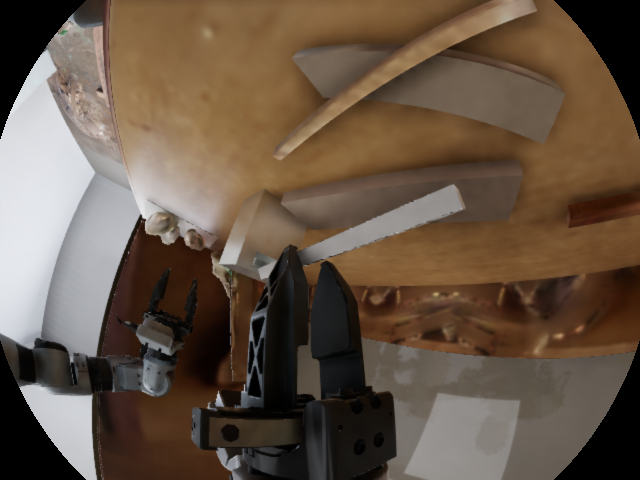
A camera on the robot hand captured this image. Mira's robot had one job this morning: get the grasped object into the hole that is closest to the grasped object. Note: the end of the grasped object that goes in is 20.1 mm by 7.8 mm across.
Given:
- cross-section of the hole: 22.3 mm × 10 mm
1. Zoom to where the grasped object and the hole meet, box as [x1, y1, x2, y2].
[240, 230, 360, 350]
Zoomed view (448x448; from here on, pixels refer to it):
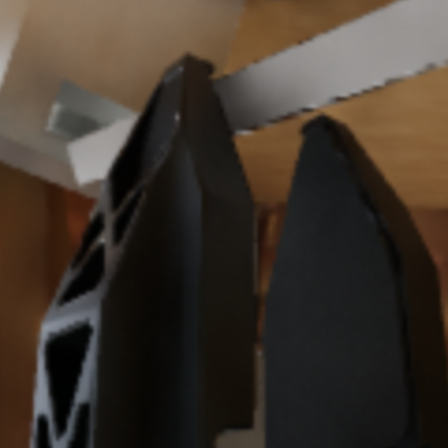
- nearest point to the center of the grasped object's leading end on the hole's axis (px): (108, 125)
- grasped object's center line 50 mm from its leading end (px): (281, 91)
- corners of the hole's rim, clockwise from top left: (62, 77), (156, 122), (141, 170), (45, 128)
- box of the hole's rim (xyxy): [45, 77, 156, 170]
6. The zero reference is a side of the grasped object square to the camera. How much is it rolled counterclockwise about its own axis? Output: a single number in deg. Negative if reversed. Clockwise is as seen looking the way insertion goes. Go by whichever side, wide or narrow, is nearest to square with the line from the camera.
-4
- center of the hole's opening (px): (103, 125)
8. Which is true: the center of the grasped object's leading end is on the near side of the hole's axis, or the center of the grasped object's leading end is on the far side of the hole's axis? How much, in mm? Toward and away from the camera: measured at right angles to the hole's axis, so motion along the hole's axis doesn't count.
far side, 2.0 mm
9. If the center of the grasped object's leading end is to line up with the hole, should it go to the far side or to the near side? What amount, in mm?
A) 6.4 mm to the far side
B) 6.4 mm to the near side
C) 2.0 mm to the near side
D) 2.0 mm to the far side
C
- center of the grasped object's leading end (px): (116, 152)
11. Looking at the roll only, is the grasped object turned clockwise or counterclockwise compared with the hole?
counterclockwise
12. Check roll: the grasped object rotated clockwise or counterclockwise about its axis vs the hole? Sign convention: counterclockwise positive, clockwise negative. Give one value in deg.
33
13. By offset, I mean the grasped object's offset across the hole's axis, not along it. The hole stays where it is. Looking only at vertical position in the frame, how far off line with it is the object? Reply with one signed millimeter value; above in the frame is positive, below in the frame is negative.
-5.1 mm
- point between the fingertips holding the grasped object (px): (255, 86)
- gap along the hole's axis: 1.8 mm
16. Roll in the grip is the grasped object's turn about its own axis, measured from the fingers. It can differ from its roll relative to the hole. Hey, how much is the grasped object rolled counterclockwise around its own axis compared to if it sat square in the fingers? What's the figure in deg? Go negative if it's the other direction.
31
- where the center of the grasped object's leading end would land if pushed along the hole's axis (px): (111, 152)
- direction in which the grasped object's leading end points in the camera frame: [-0.63, 0.28, 0.72]
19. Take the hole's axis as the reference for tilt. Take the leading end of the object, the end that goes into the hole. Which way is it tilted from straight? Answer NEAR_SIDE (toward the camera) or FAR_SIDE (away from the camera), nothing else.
FAR_SIDE
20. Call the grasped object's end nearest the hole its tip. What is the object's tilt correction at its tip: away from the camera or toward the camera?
The tip needs 3° toward the camera.
